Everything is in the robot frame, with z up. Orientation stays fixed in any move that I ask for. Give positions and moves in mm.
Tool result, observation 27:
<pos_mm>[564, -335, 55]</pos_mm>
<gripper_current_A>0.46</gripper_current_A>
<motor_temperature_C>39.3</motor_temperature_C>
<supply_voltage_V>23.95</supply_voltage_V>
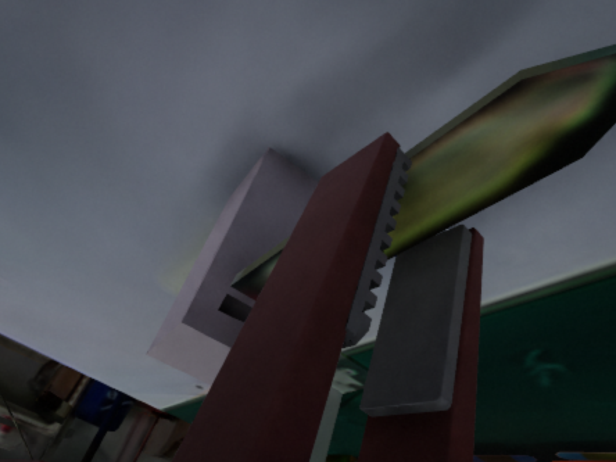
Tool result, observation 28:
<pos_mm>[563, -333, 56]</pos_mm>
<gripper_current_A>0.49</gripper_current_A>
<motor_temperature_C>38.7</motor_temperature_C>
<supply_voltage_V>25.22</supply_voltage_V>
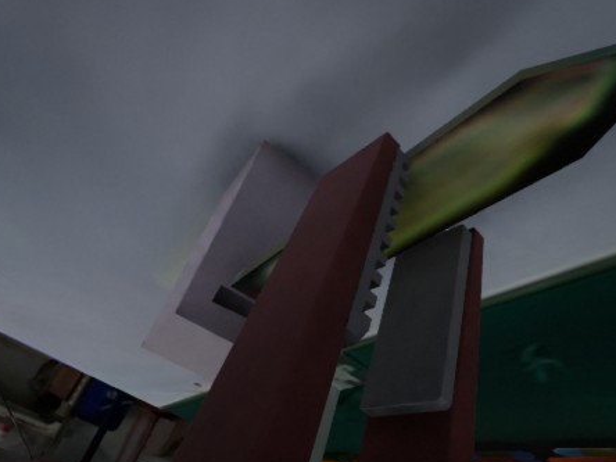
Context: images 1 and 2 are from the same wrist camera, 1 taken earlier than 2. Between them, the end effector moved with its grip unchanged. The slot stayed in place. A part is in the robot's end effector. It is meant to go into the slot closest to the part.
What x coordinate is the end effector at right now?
563 mm
